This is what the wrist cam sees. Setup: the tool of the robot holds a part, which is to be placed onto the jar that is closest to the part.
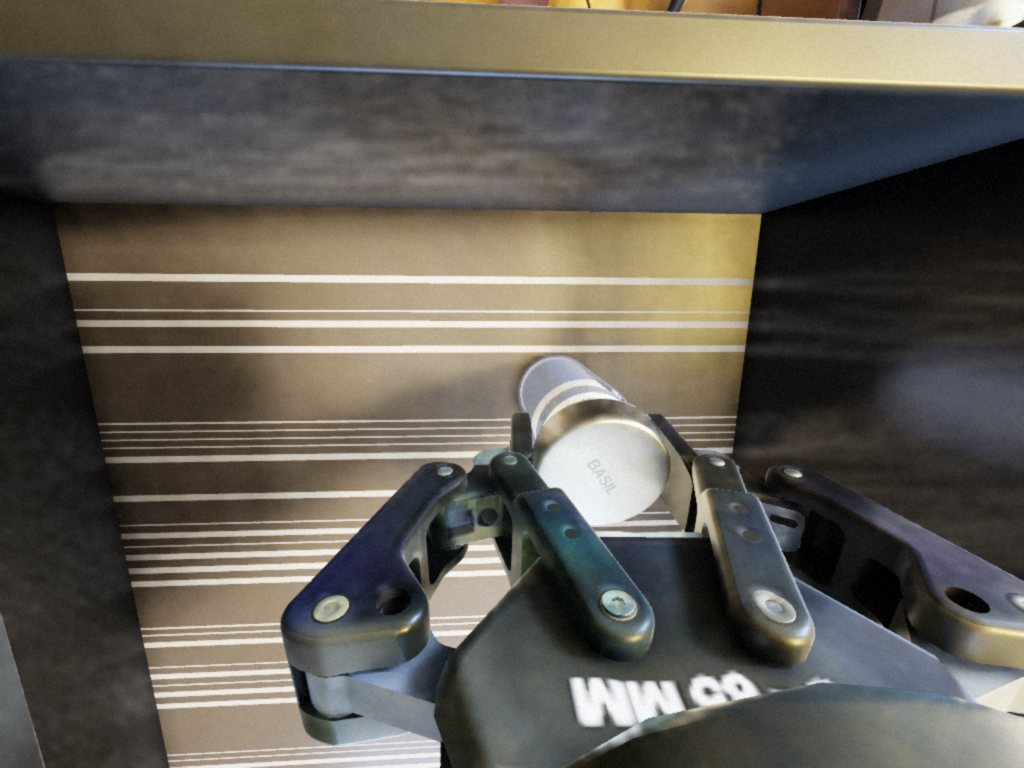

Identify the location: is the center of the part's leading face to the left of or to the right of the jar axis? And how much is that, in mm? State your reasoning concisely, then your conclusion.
Leading end at [595, 452], jar at [583, 432]
Gap along the axis ≈ 24.2 mm
Pushed straight on, it lands at [580, 430]
Its miss has a component of 2.9 px to the left
Scale that way ≈ 2.39 px/mm
Offset = 2.9 / 2.39 = 1.2 mm
Answer: left, 1.2 mm

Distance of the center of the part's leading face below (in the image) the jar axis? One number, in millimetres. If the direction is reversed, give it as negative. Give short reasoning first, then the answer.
Leading end at [595, 452], jar at [583, 432]
Gap along the axis ≈ 24.2 mm
Pushed straight on, it lands at [580, 430]
Its miss has a component of 1.6 px toward the top of the picture
Scale that way ≈ 2.31 px/mm
Offset = 1.6 / 2.31 = 0.7 mm
Answer: -0.7

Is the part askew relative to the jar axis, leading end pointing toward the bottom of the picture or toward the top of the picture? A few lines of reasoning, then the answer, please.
Leading end at [595, 452]
10 mm back along its center line: [600, 469]
If it were straight, that would be at [602, 463]
The difference has a component of 7.3 px toward the bottom of the picture
At about 2.79 px/mm, that's 7.3 / 2.79 = 2.6 mm
Its rear end leans asin(2.6 / 10) = 15° that way, so its leading end points toward the top of the picture
Answer: up

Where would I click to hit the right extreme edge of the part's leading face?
[657, 452]

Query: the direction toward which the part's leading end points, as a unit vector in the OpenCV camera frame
[-0.02, -0.46, 0.89]

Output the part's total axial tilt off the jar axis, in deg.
15 degrees
